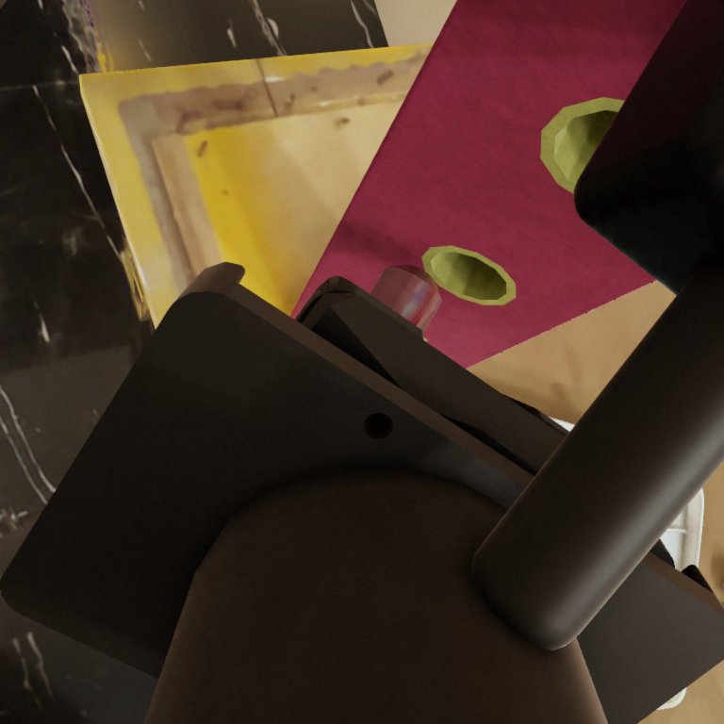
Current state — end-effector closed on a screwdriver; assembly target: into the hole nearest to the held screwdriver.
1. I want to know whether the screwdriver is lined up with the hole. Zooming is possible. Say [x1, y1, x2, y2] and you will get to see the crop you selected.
[280, 100, 560, 380]
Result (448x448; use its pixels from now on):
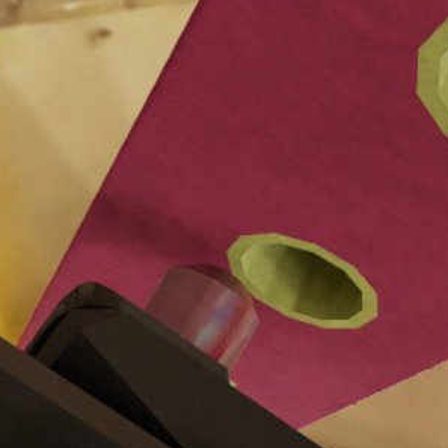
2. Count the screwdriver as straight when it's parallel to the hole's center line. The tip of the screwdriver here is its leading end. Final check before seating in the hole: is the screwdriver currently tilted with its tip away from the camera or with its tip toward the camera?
It is tilted with its tip 8° toward the camera.
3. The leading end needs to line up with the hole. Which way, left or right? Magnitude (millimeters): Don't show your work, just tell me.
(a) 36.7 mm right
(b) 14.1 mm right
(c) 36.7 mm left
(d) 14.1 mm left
b
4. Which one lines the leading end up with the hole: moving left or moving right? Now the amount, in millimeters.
Right, 14.1 mm
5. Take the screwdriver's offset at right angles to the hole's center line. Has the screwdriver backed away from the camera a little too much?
No
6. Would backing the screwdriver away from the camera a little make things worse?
No
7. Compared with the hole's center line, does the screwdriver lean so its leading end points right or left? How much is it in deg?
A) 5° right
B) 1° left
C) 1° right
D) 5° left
A
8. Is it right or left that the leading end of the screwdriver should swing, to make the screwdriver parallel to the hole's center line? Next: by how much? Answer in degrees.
Left, 5°
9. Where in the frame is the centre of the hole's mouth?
[301, 283]
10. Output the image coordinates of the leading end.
[222, 279]
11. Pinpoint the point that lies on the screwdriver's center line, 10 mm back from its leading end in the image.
[196, 322]
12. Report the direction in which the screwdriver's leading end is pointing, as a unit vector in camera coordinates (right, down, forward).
[0.51, -0.85, 0.15]
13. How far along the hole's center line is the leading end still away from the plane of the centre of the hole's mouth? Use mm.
7.4 mm
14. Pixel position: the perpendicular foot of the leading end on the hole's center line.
[286, 314]
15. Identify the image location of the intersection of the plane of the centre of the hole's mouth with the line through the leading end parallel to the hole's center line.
[237, 249]
